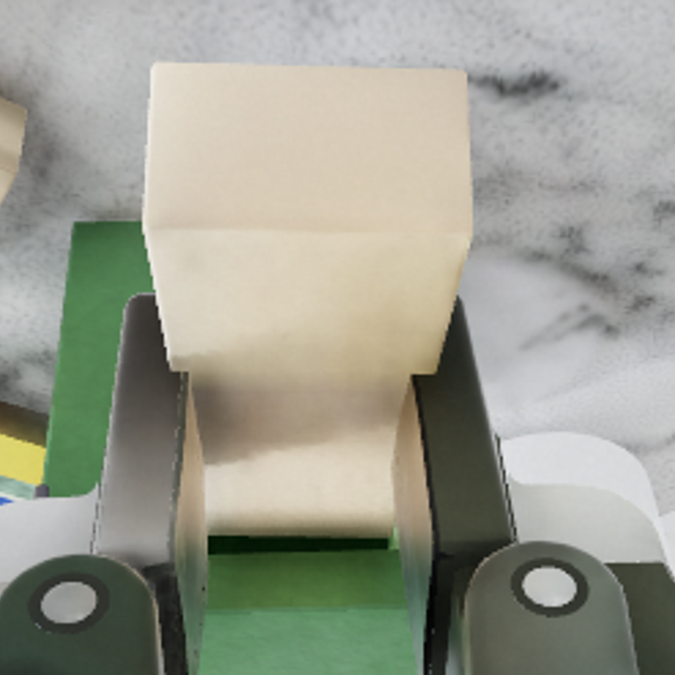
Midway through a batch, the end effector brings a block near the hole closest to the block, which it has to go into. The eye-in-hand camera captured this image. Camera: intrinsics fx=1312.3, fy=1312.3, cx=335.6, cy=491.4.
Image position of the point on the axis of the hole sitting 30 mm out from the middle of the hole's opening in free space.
(292, 330)

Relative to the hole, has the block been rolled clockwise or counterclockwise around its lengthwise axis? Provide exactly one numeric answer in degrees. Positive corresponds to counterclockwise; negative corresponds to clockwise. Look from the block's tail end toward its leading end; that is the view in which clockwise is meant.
-2

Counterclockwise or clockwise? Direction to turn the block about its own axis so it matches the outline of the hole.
counterclockwise

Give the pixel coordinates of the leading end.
(297, 483)

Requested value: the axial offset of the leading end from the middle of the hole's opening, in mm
2.9 mm

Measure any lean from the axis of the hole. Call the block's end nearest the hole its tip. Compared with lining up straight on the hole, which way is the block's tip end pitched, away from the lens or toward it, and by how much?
Away from the lens, 19°

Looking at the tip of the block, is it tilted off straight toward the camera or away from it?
Away

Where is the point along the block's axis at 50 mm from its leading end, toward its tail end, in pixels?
(304, 301)

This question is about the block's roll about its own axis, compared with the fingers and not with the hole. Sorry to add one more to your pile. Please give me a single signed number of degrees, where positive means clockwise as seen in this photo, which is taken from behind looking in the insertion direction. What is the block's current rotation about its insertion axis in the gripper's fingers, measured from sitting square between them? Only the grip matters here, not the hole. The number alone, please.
2

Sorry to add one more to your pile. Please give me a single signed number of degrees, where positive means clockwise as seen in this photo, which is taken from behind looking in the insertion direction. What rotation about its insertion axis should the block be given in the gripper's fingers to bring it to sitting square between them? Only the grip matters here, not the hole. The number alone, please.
-2

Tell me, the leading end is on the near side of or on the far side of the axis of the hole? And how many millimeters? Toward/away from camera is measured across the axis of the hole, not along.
near side, 0.5 mm

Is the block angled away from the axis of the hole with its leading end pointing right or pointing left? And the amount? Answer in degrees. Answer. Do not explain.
left, 1°

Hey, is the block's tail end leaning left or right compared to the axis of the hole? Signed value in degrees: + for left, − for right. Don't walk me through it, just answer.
-1

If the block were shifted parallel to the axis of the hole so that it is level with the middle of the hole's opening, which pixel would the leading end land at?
(298, 497)

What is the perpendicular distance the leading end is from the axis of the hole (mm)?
0.6 mm

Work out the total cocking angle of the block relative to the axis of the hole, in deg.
19°
